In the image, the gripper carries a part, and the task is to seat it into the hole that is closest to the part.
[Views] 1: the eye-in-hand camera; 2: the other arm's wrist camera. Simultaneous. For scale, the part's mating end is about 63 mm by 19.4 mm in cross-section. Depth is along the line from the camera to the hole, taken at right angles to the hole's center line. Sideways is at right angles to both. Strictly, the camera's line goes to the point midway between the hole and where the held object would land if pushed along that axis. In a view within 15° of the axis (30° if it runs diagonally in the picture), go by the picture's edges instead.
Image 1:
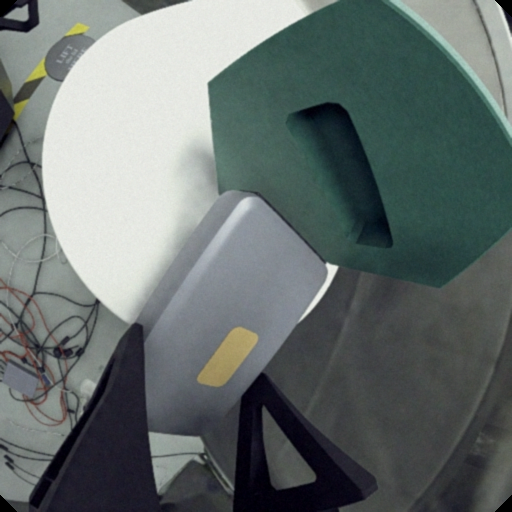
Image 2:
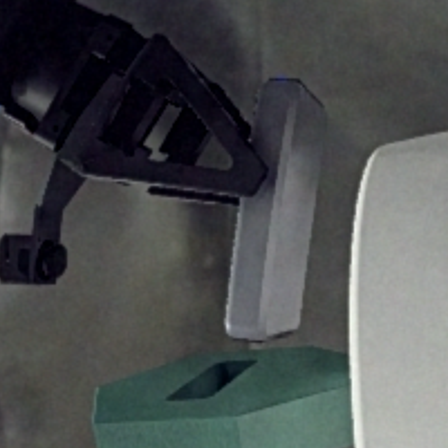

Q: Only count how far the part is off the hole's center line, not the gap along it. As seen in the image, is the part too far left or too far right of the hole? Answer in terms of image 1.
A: Too far left
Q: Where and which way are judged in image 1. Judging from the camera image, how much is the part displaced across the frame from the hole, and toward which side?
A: 11.7 mm toward the left
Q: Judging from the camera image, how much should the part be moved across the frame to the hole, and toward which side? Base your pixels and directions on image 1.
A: 11.7 mm toward the right
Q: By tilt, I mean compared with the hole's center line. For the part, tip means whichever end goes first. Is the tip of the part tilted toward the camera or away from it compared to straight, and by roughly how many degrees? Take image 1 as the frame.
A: Toward the camera, 13.7°
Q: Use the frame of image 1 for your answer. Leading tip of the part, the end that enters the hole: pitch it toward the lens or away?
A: Away
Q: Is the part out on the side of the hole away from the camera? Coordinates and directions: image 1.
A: Yes
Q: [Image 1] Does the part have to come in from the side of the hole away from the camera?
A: Yes
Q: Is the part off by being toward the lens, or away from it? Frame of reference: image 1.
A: Away from the lens, 23.8 mm.
